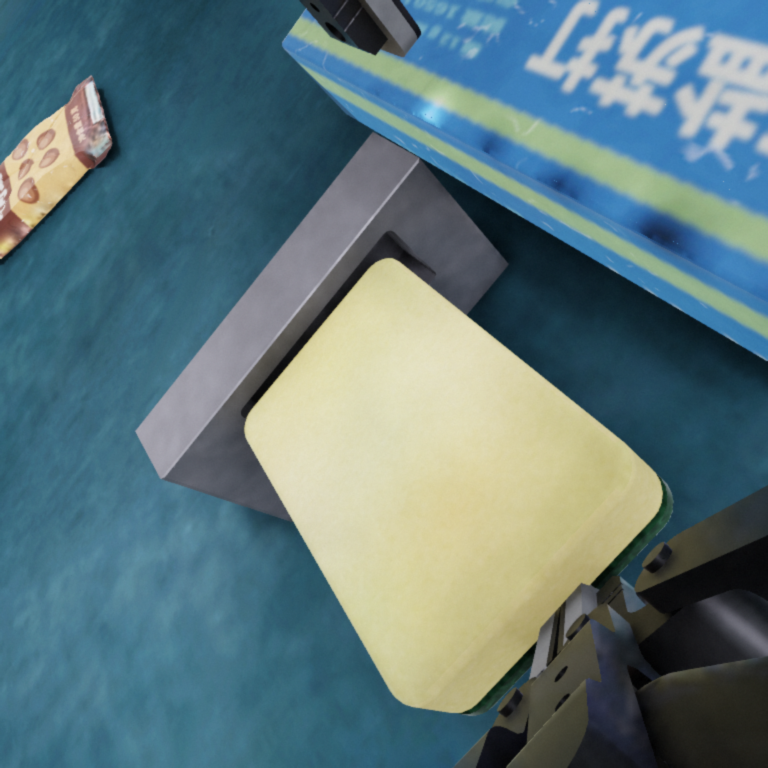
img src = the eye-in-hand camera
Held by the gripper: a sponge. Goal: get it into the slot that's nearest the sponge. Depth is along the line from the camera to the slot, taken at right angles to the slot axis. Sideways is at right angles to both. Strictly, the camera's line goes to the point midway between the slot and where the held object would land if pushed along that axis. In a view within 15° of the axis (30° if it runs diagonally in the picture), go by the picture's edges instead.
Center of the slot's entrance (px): [340, 342]
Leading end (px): [335, 356]
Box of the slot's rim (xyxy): [237, 227, 437, 442]
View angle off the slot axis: 44.3°
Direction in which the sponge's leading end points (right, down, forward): [-0.47, -0.52, 0.72]
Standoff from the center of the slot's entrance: 3.6 mm
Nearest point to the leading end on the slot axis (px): [346, 347]
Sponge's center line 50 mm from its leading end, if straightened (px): [423, 446]

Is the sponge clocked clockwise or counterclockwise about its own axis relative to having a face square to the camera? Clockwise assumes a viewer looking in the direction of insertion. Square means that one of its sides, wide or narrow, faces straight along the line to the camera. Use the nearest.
Counterclockwise

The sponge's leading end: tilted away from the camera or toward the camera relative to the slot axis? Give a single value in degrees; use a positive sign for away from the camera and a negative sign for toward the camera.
5.1

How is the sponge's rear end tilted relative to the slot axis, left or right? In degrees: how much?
Left, 2.3°

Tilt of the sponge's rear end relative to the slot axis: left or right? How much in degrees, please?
Left, 2.3°

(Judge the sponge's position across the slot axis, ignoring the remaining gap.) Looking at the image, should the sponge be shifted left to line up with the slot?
No

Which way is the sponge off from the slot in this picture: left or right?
left
